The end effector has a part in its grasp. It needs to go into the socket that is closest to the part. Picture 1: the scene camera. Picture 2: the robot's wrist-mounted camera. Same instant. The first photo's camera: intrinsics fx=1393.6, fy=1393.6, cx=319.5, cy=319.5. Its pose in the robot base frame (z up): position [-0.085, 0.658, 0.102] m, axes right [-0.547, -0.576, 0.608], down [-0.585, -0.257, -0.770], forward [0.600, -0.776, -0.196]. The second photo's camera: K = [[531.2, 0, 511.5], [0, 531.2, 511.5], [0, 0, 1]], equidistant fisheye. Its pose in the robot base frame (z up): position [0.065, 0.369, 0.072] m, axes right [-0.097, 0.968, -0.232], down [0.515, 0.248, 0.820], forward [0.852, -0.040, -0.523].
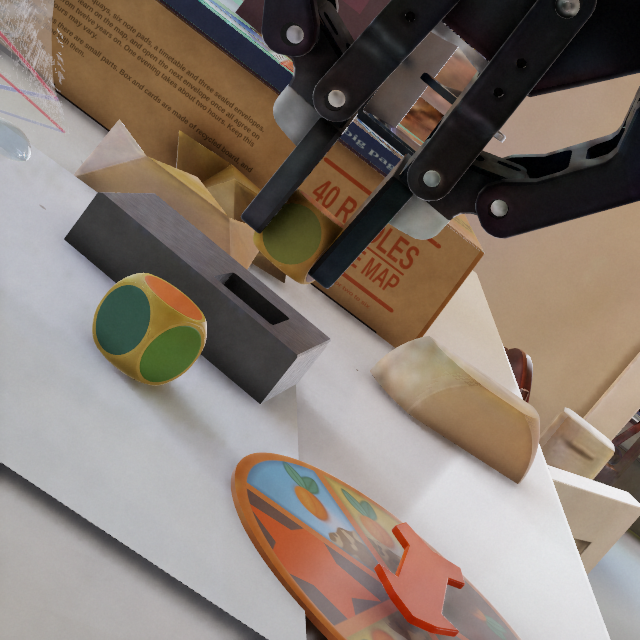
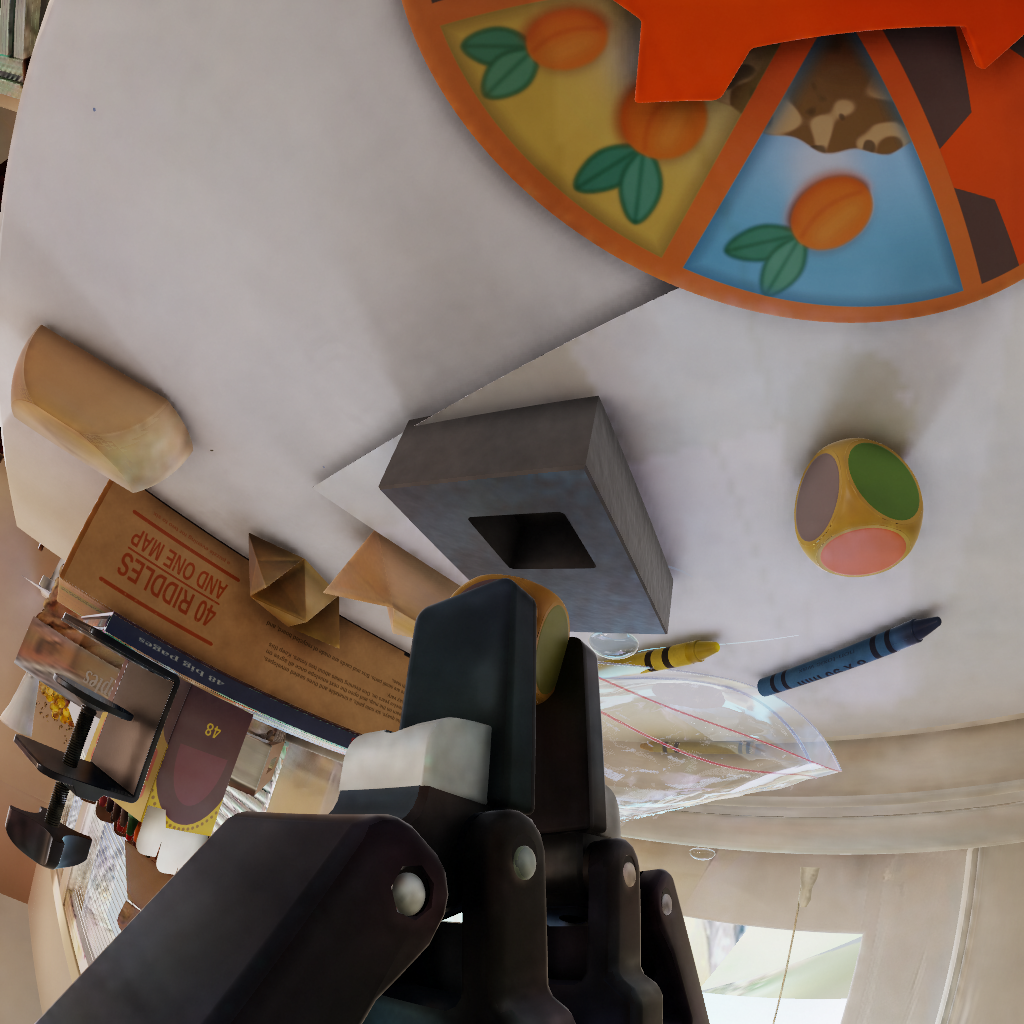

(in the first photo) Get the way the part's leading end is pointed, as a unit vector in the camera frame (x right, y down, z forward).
[-0.64, 0.75, 0.15]
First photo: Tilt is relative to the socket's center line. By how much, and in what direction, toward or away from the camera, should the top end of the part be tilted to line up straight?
3° toward the camera
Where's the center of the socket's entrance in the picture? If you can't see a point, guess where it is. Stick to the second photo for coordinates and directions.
[533, 543]
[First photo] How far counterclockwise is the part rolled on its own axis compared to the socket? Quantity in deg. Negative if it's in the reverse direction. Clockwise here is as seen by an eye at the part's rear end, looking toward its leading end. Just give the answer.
-6
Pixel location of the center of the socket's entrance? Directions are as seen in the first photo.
[252, 298]
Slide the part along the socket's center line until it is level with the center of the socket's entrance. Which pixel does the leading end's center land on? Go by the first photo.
[252, 297]
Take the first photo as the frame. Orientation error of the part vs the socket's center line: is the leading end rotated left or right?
Left
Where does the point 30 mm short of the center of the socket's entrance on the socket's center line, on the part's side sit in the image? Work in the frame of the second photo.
[498, 683]
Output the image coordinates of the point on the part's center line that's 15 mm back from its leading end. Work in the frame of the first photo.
[313, 222]
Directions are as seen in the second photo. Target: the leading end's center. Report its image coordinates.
[519, 597]
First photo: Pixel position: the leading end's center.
[279, 263]
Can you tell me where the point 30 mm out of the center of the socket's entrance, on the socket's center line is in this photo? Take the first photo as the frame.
[318, 213]
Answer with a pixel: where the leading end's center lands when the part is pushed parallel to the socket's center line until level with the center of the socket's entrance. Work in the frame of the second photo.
[533, 543]
